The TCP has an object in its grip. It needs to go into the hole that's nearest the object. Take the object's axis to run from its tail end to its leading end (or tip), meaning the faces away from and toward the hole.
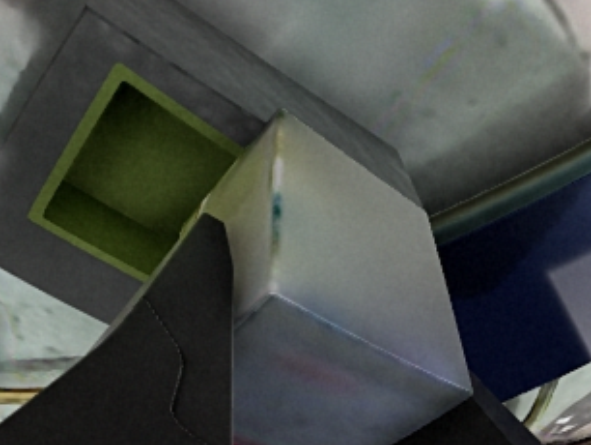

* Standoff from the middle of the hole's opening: 7.4 mm
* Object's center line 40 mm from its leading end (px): [306, 395]
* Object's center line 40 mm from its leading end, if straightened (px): [334, 391]

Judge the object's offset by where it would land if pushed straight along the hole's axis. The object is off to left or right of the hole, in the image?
Right

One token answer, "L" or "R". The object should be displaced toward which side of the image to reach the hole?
L

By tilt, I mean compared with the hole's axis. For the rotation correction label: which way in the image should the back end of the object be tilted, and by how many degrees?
Right, 5.6°
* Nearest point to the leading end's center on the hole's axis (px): [161, 228]
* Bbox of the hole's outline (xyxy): [33, 80, 306, 300]
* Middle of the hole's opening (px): [165, 205]
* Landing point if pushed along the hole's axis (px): [301, 196]

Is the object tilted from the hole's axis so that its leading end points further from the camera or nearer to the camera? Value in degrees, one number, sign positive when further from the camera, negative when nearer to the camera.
-1.4

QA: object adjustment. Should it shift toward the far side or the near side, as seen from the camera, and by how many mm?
Far side, 2.3 mm
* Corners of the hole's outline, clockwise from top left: [122, 80], [306, 193], [199, 300], [33, 211]
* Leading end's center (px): [305, 219]
